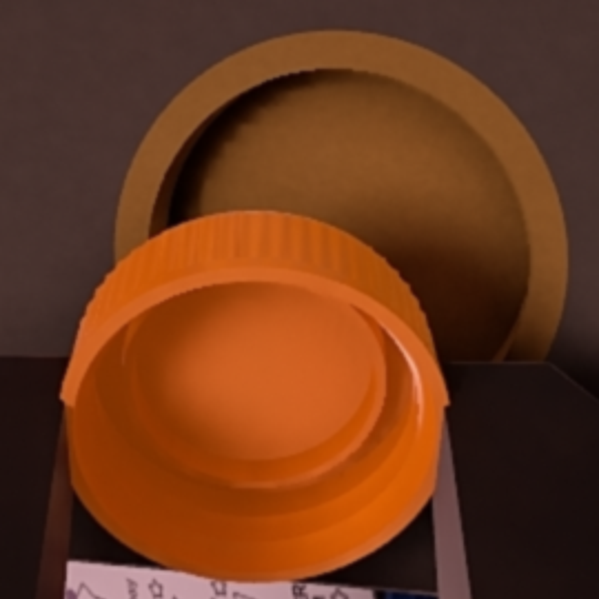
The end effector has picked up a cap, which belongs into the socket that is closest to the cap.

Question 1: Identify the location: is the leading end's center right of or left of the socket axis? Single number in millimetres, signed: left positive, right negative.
4.5
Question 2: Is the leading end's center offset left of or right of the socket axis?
Left
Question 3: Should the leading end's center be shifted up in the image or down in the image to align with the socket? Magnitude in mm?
Up, 5.2 mm
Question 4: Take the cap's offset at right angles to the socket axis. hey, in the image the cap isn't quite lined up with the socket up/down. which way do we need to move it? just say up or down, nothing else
up
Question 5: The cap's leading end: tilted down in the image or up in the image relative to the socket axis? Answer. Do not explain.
Up
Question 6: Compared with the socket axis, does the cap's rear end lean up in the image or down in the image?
Down
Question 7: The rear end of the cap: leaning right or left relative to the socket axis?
Right
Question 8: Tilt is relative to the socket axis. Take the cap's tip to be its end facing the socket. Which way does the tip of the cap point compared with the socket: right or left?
Left
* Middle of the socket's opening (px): [333, 266]
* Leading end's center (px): [254, 359]
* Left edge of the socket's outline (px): [147, 257]
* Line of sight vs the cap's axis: 34°
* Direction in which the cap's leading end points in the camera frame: [0.01, -0.57, 0.82]
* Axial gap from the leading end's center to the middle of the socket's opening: 14.4 mm
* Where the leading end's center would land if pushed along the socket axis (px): [285, 317]
